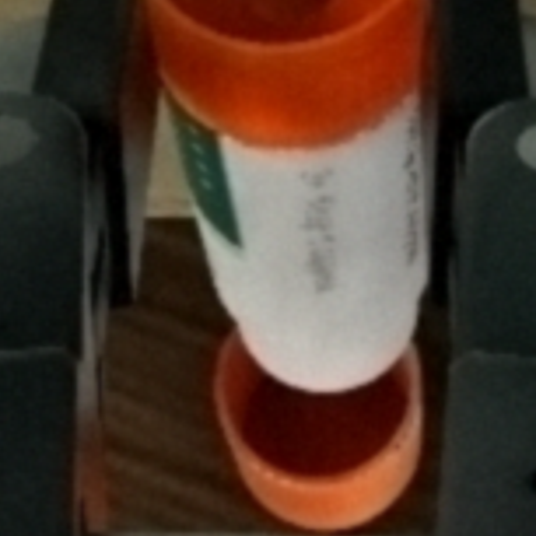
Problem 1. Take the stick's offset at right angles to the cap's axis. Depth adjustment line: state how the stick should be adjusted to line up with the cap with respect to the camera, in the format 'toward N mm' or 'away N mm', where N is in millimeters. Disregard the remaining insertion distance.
toward 8 mm
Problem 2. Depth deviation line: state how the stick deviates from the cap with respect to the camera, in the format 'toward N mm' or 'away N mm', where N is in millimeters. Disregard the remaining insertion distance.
away 8 mm
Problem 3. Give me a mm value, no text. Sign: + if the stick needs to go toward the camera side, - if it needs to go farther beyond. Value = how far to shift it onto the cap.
8
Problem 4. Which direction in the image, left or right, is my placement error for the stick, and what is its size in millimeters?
Right, 3 mm
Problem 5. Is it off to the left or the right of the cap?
right
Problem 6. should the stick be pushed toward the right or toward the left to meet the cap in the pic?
toward the left
